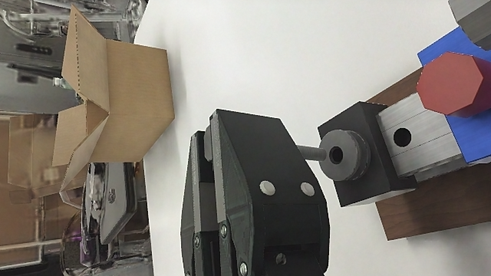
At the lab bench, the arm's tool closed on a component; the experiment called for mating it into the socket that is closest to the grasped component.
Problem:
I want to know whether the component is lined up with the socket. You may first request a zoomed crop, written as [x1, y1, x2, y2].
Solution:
[270, 100, 370, 200]
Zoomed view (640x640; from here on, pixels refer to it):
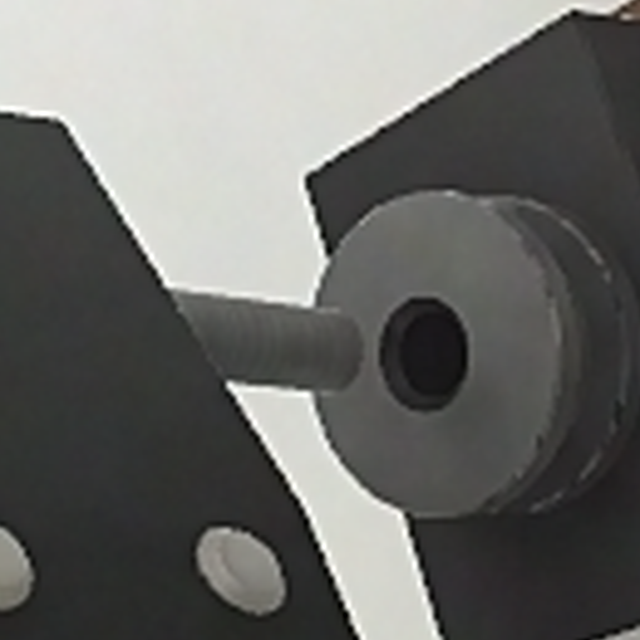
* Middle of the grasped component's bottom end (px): [343, 353]
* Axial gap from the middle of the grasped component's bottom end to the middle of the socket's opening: 9 mm
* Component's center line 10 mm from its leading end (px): [232, 340]
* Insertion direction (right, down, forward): [0.84, 0.03, 0.54]
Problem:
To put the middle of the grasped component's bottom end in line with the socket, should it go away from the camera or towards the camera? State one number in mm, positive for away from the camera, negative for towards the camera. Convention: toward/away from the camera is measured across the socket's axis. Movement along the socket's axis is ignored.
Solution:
0
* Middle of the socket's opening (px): [423, 354]
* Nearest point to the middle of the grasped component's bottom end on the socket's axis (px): [339, 354]
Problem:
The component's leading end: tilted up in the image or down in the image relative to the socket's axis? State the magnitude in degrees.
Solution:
5° down
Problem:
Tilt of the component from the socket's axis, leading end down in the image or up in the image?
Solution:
Down
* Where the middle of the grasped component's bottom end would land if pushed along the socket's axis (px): [427, 353]
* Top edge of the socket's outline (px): [423, 304]
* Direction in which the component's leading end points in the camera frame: [0.87, 0.12, 0.48]
